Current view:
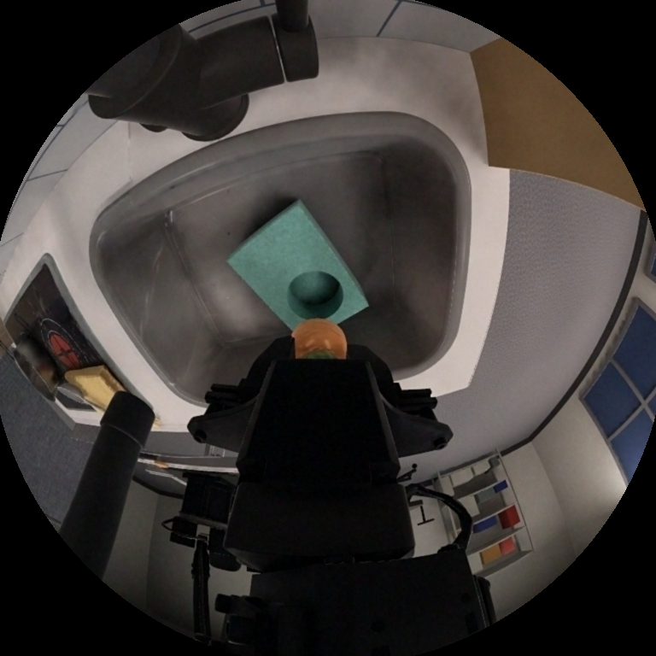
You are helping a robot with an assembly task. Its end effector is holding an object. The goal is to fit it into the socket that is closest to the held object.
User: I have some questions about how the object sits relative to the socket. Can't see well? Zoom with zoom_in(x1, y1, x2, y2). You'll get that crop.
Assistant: zoom_in(230, 240, 400, 410)
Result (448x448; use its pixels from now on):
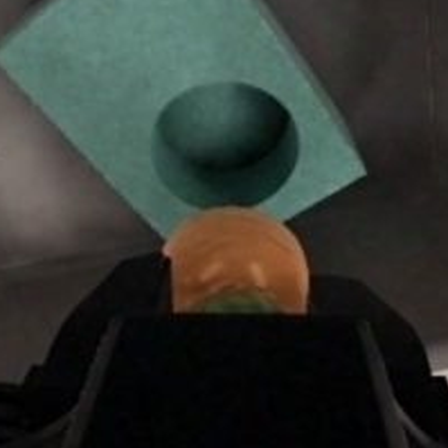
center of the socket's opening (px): [224, 149]
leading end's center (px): [232, 270]
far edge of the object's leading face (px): [236, 329]
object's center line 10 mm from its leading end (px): [233, 291]
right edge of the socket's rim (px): [299, 145]
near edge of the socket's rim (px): [220, 79]
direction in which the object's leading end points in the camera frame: [-0.07, -0.46, 0.89]
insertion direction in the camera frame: [-0.08, -0.59, 0.80]
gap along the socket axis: 24.7 mm
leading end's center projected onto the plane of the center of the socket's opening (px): [228, 215]
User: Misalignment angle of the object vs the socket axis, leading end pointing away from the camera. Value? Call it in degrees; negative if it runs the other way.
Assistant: 9
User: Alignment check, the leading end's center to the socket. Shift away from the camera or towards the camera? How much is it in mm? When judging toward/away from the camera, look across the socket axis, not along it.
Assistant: 21.6 mm towards
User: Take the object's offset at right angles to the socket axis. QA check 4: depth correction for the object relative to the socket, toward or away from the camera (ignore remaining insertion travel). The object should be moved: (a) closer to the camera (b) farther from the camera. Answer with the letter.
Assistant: a
